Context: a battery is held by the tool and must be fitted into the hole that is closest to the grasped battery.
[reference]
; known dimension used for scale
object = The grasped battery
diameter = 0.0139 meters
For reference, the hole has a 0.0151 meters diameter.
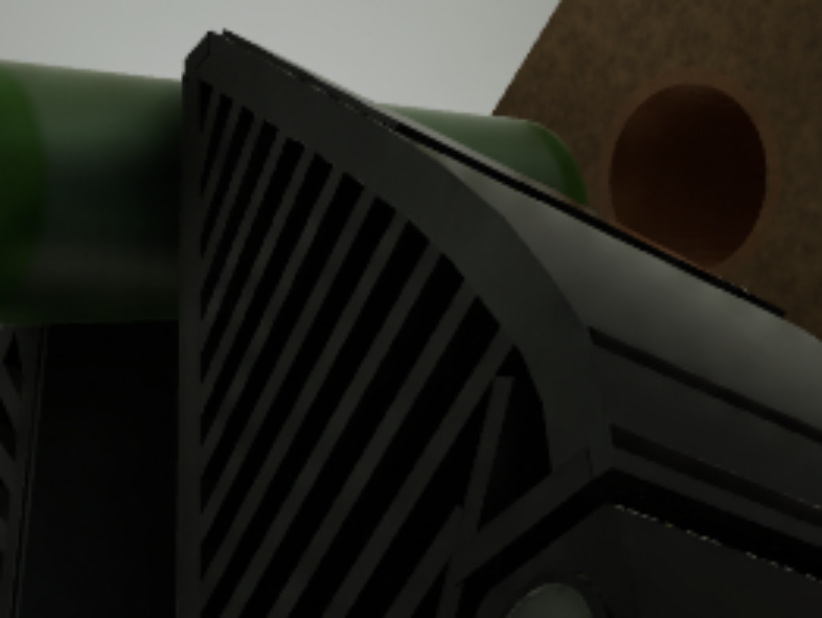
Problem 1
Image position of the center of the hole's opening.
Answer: (685, 177)
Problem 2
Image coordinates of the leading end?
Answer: (519, 214)
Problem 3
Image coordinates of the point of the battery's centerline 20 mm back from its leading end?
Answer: (325, 206)
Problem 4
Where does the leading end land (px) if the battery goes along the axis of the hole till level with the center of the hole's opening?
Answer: (647, 220)
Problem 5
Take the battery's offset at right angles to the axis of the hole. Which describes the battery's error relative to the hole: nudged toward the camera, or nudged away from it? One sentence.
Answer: It's nudged away from the camera.
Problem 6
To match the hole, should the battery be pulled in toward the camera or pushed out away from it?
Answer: Pulled in
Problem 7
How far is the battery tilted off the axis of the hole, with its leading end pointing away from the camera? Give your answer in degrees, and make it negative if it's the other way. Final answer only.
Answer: 2
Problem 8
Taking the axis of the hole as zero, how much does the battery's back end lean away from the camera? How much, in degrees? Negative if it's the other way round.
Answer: -2
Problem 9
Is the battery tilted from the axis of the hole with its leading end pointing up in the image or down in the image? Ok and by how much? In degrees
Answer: 0°
